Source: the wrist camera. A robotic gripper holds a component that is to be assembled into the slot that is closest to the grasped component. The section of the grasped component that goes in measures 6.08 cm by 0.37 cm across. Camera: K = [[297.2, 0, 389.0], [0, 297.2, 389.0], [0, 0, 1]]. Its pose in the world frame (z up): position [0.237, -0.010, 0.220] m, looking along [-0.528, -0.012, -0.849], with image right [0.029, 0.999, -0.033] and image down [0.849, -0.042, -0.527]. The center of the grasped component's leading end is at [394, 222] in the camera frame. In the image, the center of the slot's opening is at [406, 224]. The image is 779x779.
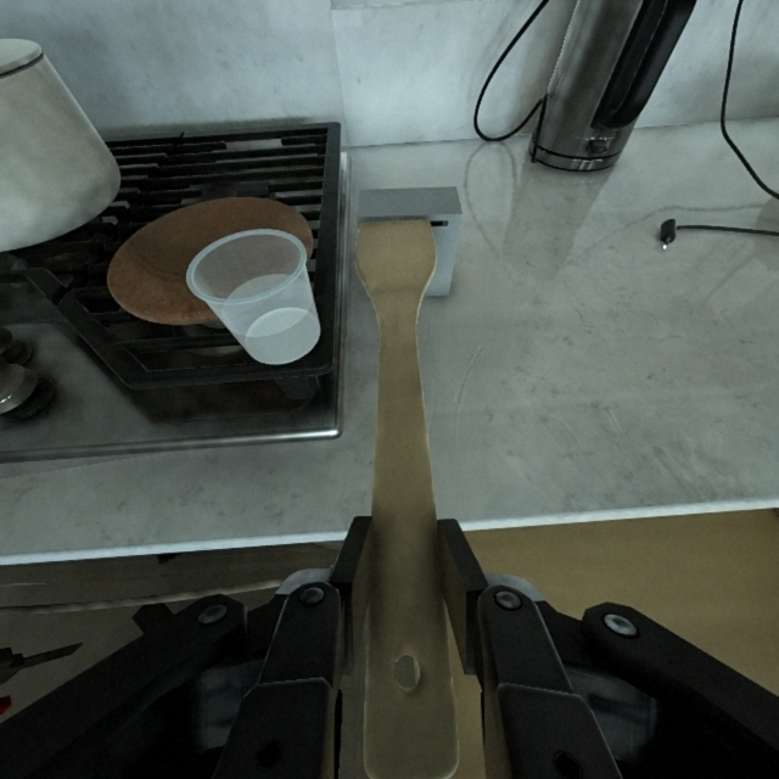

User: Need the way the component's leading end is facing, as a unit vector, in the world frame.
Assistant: [-1.00, 0.02, -0.08]
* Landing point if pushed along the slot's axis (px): [394, 221]

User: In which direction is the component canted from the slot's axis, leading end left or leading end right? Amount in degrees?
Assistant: Left, 1.0°

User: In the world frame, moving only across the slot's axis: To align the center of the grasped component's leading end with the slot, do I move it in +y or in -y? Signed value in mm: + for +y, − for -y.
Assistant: 11
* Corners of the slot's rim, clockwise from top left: [370, 223], [443, 220], [442, 226], [371, 228]

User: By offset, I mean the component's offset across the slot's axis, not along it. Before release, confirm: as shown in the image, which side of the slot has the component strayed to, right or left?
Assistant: Left

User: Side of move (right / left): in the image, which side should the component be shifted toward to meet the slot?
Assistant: Right

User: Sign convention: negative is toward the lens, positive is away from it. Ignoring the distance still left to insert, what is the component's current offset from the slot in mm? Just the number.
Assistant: -3

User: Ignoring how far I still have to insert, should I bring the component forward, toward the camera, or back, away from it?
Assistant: I should bring it back.
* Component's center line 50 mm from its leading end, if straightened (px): [394, 258]
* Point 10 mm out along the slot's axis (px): [407, 231]

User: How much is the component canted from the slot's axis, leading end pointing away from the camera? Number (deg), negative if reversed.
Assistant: 4.3
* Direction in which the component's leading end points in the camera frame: [-0.01, -0.81, 0.59]
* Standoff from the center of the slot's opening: 1 mm

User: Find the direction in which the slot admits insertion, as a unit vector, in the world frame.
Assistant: [-1.00, 0.03, 0.00]
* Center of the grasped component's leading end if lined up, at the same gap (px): [406, 224]
